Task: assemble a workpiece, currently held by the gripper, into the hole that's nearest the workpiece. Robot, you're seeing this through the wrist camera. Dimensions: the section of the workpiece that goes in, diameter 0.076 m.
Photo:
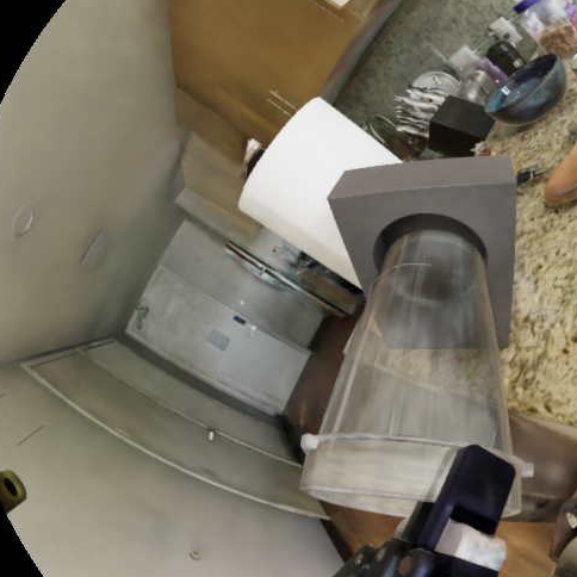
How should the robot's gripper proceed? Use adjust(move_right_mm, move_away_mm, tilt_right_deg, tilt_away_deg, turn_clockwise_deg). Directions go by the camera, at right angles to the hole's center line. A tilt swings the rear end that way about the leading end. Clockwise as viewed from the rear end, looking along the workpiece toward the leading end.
adjust(-3.5, -3.6, -1, 0, 0)
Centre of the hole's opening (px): (429, 261)
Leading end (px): (433, 268)
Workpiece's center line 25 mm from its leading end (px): (431, 293)
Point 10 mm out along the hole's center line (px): (428, 271)
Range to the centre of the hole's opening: 23.2 cm
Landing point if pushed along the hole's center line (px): (434, 266)
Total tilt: 1 degree
